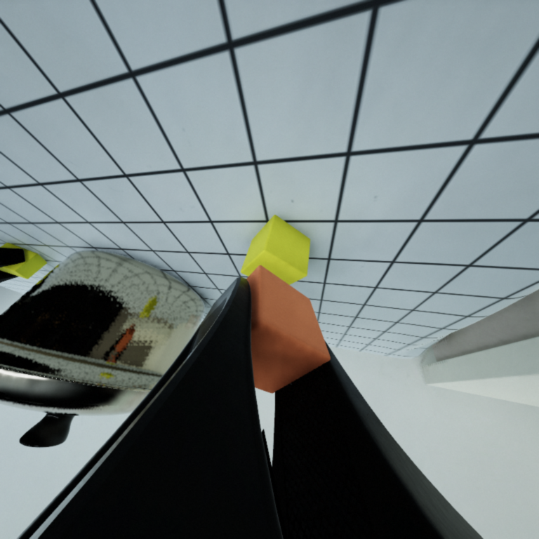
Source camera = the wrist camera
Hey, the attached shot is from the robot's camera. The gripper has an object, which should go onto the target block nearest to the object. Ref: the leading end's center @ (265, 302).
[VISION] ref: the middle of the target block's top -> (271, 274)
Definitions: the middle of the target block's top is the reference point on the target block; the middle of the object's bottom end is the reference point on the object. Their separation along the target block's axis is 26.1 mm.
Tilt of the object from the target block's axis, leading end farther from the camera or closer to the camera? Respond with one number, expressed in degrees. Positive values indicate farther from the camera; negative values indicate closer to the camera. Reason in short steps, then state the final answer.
If it were straight, the object would be seen about 67° from end-on
It's seen about 43° from end-on
Its rear end leans 67 - 43 = 24° closer to the camera, so its leading end points farther from the camera
Final answer: 24
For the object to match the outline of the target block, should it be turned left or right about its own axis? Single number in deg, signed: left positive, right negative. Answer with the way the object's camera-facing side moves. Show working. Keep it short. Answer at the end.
Across its leading end, its midline runs from (238, 286) to (288, 316)
Matched to the target block, that would run from (236, 288) to (290, 314)
So it's rolled about 5° right
Final answer: 5
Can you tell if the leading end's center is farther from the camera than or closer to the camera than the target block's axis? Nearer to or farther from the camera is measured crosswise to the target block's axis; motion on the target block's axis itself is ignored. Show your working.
Leading end at (265, 302), target block at (271, 274)
Gap along the axis ≈ 26.1 mm
Pushed straight on, it lands at (274, 263)
Its miss has a component of 11.3 px closer to the camera
Scale that way ≈ 0.87 px/mm
Offset = 11.3 / 0.87 = 13.0 mm
Final answer: Closer
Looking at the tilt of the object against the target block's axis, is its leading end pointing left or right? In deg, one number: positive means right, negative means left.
-10
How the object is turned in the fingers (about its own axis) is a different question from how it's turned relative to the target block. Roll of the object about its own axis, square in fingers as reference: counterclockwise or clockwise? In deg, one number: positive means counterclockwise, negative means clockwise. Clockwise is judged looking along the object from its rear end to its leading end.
0
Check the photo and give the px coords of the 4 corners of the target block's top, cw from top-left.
(239, 272), (263, 250), (308, 276), (277, 291)
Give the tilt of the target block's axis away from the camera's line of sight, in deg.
58
